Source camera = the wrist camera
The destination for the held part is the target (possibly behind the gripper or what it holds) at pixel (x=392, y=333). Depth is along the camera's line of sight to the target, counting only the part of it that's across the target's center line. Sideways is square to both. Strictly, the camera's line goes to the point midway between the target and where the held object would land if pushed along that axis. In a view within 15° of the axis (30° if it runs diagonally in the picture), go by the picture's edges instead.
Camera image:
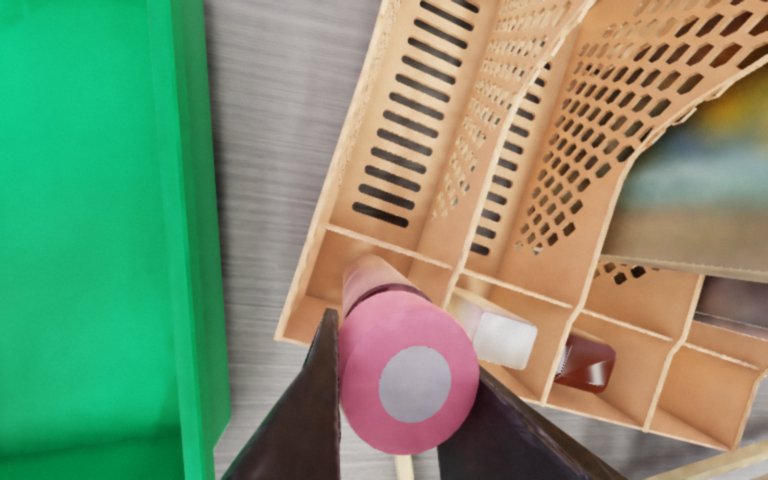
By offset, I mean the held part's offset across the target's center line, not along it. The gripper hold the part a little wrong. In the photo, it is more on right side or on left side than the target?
Left side

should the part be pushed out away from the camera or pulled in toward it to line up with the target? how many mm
pulled in toward the camera, 2 mm

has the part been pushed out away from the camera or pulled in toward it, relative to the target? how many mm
pushed out away from the camera, 2 mm

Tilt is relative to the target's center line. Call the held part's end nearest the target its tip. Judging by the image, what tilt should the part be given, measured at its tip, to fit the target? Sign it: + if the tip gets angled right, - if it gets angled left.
5°

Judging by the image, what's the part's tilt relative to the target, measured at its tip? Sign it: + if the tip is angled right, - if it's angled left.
-5°

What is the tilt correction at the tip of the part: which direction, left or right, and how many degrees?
Right, 5°
